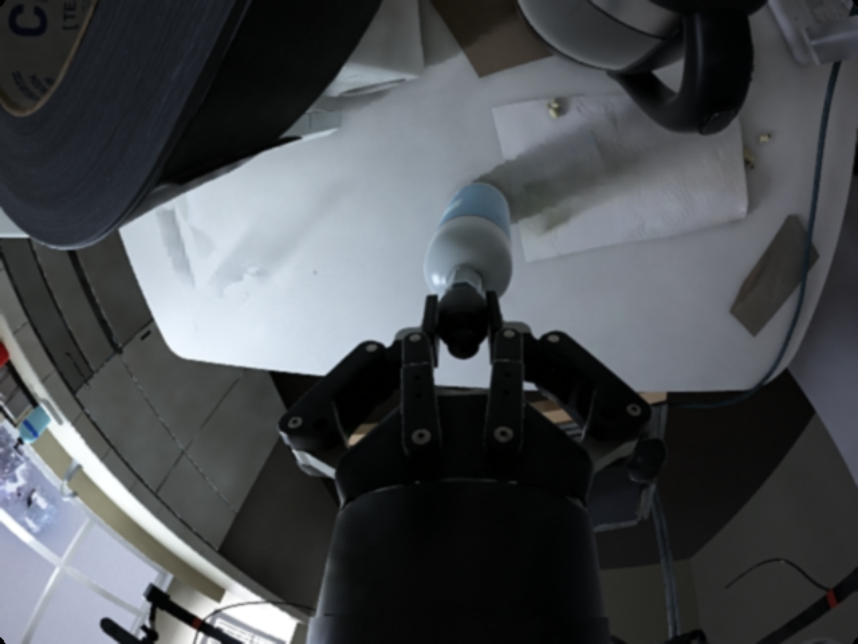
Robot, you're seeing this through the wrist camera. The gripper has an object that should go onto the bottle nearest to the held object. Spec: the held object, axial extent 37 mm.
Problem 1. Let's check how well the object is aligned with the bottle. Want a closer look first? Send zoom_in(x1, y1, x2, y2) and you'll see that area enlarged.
zoom_in(400, 240, 540, 380)
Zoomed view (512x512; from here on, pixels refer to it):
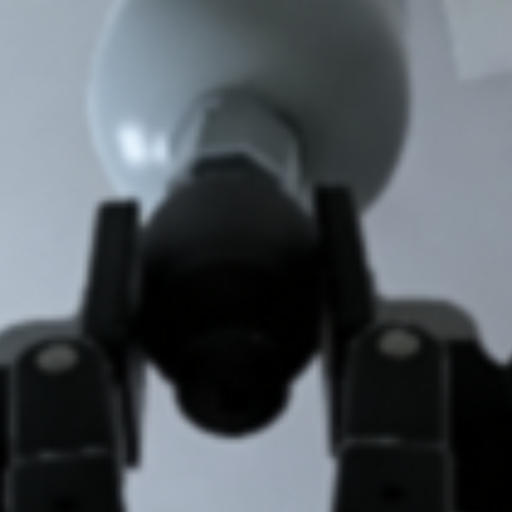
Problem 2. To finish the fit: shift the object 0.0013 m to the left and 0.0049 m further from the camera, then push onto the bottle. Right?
No. Swing the object's rear end 6.5° to the left, pivoting on its leading end. Then make that move, and slide it straight on.
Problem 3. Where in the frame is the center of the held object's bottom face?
(229, 250)
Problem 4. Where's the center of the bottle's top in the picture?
(230, 202)
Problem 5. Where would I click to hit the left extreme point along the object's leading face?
(139, 237)
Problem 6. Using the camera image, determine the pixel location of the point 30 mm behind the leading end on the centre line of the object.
(231, 369)
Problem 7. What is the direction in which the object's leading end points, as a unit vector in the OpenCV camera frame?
[0.06, -0.56, 0.83]
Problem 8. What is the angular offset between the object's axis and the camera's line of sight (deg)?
32.0°
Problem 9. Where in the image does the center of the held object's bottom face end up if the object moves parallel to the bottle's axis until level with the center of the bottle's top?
(242, 178)
